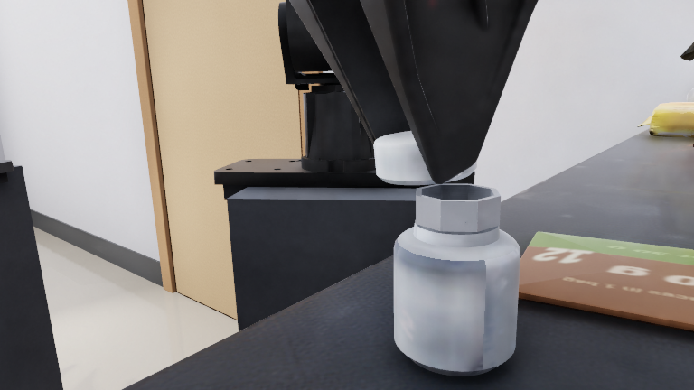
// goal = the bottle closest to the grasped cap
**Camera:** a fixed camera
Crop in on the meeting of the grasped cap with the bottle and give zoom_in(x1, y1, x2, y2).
zoom_in(330, 120, 570, 360)
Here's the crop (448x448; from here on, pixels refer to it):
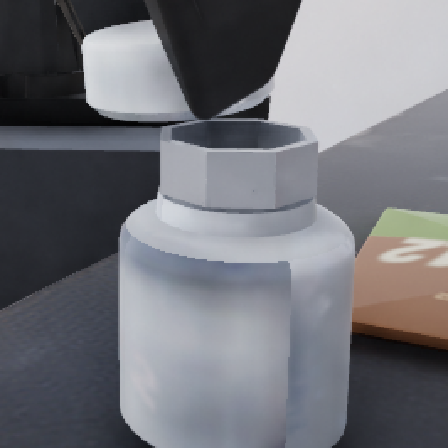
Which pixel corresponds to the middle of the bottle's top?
[236, 133]
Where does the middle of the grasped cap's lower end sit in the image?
[179, 102]
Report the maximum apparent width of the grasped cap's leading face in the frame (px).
186
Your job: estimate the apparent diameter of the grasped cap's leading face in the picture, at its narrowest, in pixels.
37
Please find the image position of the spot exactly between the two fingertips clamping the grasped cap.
[179, 83]
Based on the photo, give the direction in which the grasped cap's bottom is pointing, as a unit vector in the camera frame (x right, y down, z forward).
[0.11, 0.97, 0.23]
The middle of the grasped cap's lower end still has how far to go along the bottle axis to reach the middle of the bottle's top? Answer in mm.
2.6 mm
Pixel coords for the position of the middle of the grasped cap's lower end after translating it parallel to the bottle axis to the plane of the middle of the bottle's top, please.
[179, 120]
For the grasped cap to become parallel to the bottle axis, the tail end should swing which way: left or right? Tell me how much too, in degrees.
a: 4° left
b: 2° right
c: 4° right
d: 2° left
c
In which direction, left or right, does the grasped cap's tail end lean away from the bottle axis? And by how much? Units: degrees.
4° left
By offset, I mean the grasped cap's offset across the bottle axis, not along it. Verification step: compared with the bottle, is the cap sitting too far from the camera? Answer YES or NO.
YES
